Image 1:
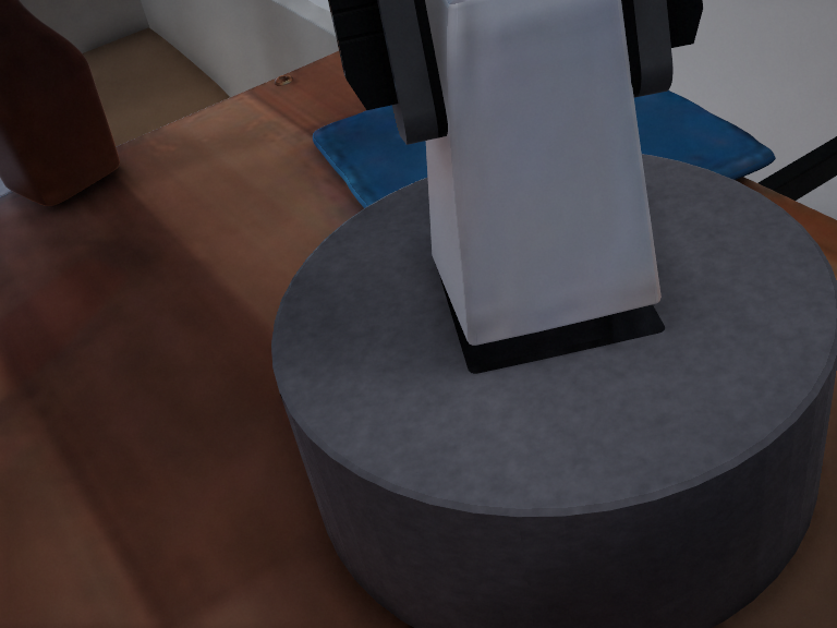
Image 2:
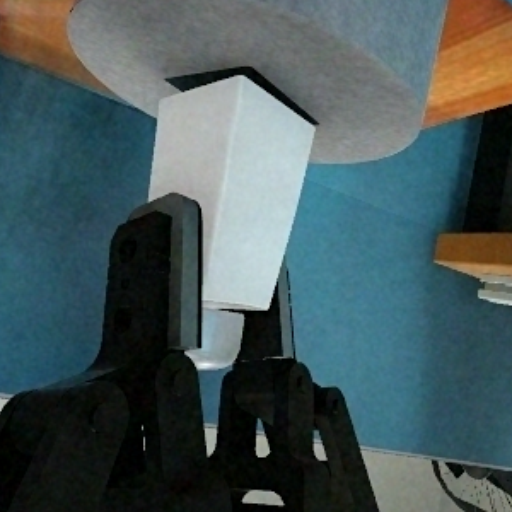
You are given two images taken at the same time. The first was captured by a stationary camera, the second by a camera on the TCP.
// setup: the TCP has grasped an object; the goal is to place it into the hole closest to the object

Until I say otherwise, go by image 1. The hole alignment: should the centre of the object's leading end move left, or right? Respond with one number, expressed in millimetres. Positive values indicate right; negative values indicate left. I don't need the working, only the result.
+0.4
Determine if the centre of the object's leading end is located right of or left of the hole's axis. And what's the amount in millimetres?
Left, 0.4 mm
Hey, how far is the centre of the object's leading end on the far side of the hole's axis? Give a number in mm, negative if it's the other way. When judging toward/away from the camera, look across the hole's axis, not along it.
-0.3
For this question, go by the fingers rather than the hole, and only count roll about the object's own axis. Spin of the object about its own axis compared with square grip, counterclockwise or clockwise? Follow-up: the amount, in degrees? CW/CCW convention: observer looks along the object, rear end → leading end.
Counterclockwise, 1.8°
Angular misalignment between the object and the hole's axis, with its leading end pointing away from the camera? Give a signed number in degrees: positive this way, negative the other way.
-6.8
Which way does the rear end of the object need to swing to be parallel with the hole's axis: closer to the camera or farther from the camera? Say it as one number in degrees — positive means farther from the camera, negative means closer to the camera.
-6.8
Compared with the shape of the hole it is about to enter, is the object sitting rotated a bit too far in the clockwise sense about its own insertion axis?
No
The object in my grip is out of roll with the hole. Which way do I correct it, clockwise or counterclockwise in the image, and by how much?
Clockwise, by 2.2°.
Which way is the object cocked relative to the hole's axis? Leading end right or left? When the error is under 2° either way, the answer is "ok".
ok
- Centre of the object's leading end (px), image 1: [539, 278]
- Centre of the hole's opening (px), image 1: [542, 292]
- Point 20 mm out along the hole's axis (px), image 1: [534, 203]
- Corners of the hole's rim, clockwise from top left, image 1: [434, 259], [606, 221], [667, 331], [469, 376]
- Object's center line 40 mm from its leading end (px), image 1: [517, 69]
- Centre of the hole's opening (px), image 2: [242, 102]
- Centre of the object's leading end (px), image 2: [238, 112]
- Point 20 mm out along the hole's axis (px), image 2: [224, 164]
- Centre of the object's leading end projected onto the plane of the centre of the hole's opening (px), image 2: [241, 101]
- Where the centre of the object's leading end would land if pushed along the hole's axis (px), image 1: [540, 294]
